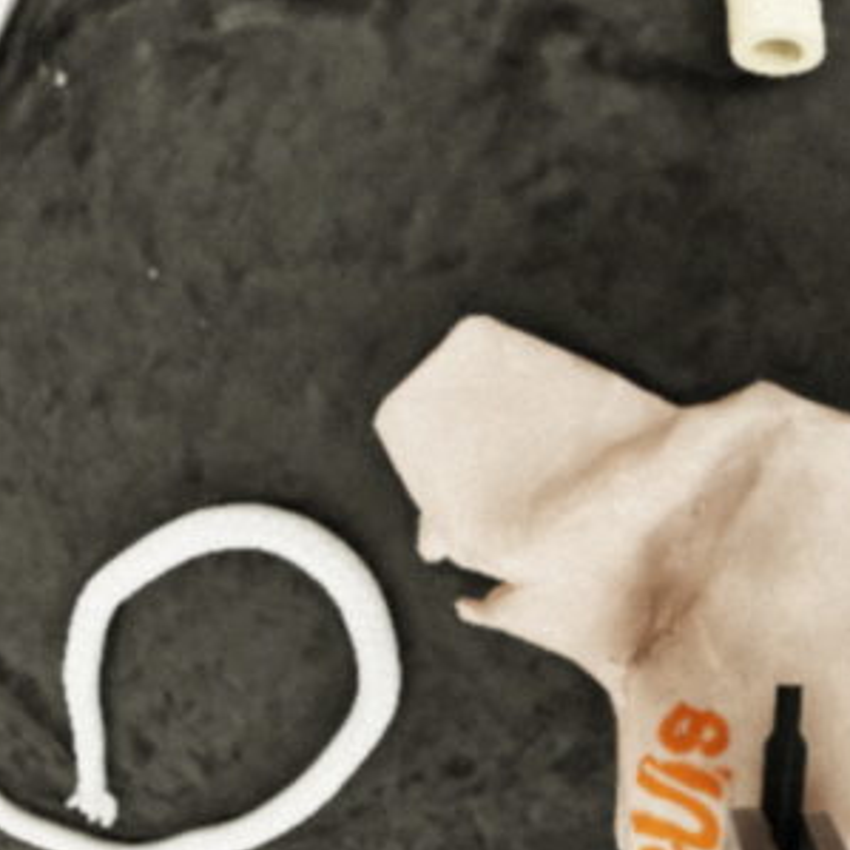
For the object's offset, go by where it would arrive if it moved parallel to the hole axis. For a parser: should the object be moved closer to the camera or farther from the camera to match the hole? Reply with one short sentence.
It should be moved closer to the camera.
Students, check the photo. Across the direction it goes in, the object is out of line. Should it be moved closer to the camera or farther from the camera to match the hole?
Closer
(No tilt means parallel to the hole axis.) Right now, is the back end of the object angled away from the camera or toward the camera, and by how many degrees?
Toward the camera, 3.3 degrees
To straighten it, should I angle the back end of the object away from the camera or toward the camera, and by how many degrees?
Away from the camera, 3.3 degrees
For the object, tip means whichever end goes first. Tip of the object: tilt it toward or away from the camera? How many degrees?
Toward, 3.3°
